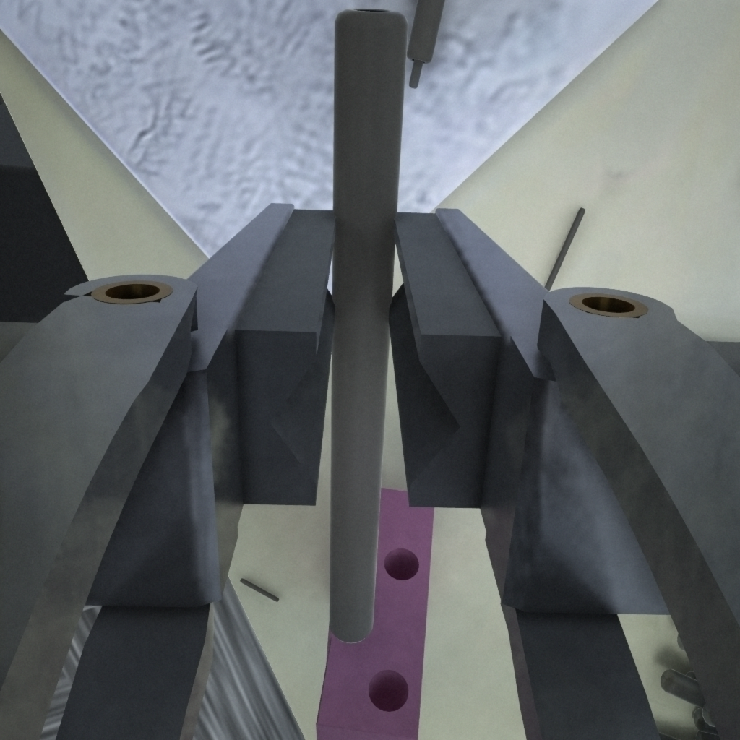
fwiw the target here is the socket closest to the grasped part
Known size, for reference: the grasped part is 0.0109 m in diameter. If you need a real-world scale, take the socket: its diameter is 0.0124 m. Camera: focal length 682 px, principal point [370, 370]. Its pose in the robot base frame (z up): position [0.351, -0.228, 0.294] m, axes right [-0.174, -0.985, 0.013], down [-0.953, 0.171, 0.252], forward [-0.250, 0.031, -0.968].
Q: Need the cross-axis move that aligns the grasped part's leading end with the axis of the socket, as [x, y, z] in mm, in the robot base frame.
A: [-0.9, -12.5, -2.9]
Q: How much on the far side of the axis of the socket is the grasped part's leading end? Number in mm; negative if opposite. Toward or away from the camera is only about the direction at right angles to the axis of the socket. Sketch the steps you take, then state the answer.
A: Leading end at [351, 627], socket at [388, 690]
Gap along the axis ≈ 52.2 mm
Pushed straight in, it lands at [348, 700]
Its miss has a component of 15.3 px nearer to the camera
Scale that way ≈ 3.39 px/mm
Offset = 15.3 / 3.39 = 4.5 mm
Answer: -4.5
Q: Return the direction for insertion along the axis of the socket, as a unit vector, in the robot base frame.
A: [-0.84, 0.18, -0.52]
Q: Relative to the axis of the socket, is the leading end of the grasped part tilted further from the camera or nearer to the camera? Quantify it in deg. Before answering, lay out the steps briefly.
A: Leading end at [351, 627]
50 mm back along its center line: [356, 473]
If it were straight, that would be at [355, 520]
The difference has a component of 50.7 px further from the camera
At about 4.08 px/mm, that's 50.7 / 4.08 = 12.4 mm
Its rear end leans asin(12.4 / 50) = 14° that way, so its leading end points nearer to the camera
Answer: Nearer, 14°
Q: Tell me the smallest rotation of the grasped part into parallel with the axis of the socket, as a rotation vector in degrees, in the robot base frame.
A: [-3, -14, 0]
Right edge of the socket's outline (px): [408, 692]
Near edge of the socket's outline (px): [386, 711]
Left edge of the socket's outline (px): [368, 687]
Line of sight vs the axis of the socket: 20°
